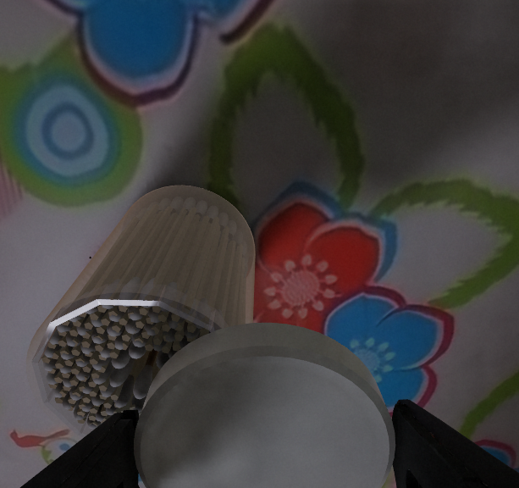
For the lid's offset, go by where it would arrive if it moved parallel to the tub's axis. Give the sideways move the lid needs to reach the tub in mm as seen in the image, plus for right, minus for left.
-30 mm
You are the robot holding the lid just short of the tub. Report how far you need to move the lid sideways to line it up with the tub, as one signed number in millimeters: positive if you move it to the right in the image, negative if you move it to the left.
-30 mm
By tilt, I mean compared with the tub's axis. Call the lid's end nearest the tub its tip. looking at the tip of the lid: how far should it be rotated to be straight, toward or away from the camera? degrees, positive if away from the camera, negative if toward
-5°
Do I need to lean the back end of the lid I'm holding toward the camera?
No.
